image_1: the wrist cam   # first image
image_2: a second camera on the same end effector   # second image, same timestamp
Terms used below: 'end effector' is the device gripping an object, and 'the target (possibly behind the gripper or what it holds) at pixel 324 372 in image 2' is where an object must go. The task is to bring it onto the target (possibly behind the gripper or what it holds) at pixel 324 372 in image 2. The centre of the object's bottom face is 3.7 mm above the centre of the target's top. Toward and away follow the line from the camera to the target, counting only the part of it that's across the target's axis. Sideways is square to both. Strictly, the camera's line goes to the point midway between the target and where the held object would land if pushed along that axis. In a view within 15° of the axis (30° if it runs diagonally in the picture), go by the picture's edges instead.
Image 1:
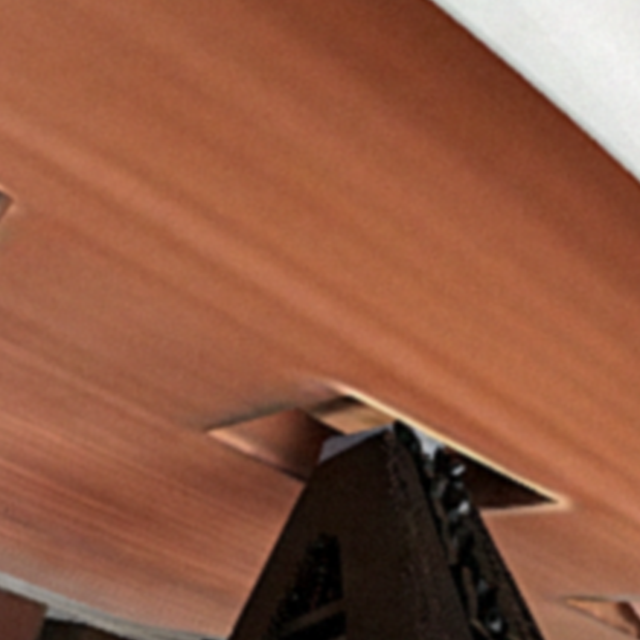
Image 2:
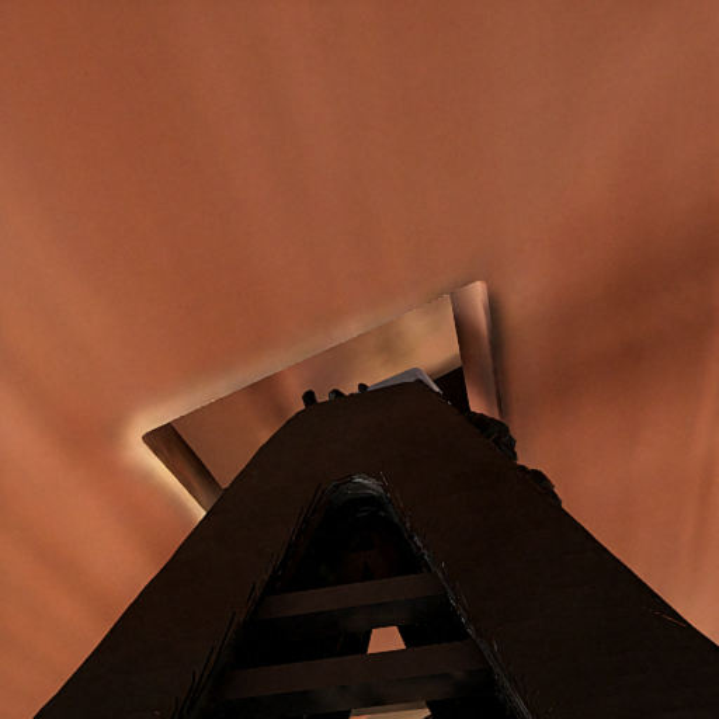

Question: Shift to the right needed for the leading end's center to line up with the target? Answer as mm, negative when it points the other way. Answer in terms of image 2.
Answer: -2.1
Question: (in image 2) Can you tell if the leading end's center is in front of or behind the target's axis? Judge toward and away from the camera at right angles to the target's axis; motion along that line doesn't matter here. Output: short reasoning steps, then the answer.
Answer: Image 2: leading end at (363, 405), target at (324, 372)
Image 1: leading end at (386, 436), target at (428, 420)
Let g be the gap along the axis, d the offset away from image 2's camera, and s the offset to the right in image 2
s ≈ 2.1 mm
In image 2 it looks 5.6 mm out along the axis: 0.58 g + 0.81 d - 0.02 s = 5.6
In image 1 it looks 3.4 mm out along the axis: 0.93 g - 0.18 d + 0.31 s = 3.4
Solving: g = 3.8 mm, d = 4.3 mm
Answer: Behind
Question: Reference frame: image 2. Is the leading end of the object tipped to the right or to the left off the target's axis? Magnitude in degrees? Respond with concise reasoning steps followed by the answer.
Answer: Leading end at (363, 405)
10 mm back along its center line: (392, 464)
If it were straight, that would be at (396, 461)
The difference has a component of 4.9 px to the left
At about 9.87 px/mm, that's 4.9 / 9.87 = 0.5 mm
Its back end leans asin(0.5 / 10) = 3° that way, so its leading end points to the right
Answer: 3° right
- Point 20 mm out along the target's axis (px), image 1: (389, 566)
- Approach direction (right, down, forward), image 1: [0.25, -0.91, 0.32]
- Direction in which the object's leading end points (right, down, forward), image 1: [0.23, -0.90, 0.36]
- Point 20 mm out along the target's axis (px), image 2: (387, 490)
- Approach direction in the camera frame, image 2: [-0.33, -0.49, 0.81]
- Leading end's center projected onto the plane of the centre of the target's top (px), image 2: (353, 388)
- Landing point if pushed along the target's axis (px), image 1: (393, 410)
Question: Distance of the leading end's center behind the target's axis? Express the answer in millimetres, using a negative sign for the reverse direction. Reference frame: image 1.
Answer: -0.2
